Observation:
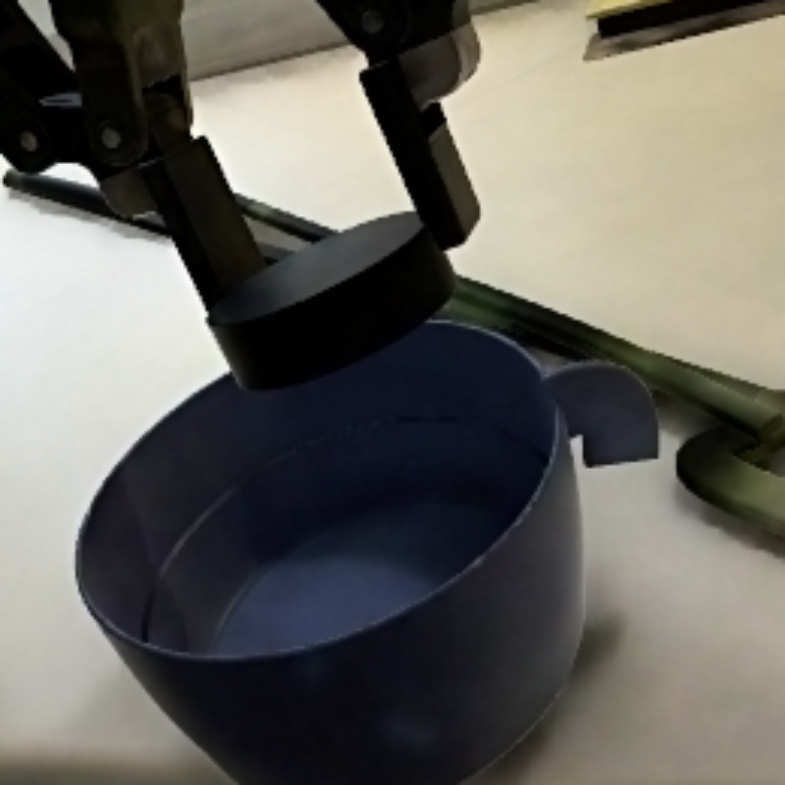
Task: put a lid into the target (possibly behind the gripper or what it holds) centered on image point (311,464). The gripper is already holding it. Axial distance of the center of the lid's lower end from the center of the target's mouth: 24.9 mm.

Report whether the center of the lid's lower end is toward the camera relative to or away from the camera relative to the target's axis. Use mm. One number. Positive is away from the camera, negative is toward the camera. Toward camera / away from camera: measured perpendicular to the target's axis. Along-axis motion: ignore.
+3
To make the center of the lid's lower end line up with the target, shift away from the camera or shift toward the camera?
toward
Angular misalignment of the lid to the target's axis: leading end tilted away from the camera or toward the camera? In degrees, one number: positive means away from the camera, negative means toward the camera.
-14
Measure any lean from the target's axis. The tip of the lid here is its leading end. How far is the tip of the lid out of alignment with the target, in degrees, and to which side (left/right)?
4 degrees, right
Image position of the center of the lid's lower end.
[347, 329]
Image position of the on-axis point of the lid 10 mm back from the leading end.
[326, 286]
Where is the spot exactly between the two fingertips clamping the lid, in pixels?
[351, 281]
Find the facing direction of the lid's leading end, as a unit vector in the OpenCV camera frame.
[0.42, 0.87, 0.24]
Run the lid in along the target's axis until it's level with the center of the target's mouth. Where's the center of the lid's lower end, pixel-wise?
[384, 425]
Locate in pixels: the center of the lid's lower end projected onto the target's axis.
[270, 369]
